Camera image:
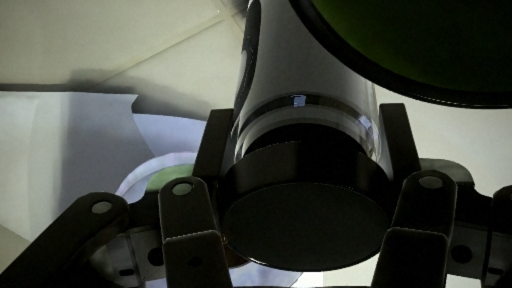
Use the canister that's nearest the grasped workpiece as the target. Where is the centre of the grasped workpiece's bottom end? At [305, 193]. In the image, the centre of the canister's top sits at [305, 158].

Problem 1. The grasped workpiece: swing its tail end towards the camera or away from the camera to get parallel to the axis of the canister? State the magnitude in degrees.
Towards, 8 degrees

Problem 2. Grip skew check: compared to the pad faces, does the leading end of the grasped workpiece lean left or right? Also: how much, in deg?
0 degrees

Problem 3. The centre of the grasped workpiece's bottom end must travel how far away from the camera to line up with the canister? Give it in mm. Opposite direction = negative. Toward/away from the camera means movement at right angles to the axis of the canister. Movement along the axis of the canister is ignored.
-0.5

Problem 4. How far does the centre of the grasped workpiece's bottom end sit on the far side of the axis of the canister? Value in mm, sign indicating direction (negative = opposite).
+0.5

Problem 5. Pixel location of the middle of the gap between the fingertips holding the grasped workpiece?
[306, 133]

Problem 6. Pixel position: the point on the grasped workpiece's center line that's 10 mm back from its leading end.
[305, 225]

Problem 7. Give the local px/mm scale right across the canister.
3.6

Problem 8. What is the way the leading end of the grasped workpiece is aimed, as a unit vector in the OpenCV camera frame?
[0.05, -0.77, 0.63]

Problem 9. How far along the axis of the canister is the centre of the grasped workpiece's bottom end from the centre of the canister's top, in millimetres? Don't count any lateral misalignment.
13.1 mm

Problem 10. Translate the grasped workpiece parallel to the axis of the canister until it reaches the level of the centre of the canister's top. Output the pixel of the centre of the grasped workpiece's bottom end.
[305, 159]

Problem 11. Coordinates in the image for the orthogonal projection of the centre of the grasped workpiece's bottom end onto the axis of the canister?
[304, 192]

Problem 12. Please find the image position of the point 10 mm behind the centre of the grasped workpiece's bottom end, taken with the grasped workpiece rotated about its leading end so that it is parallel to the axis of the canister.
[305, 222]
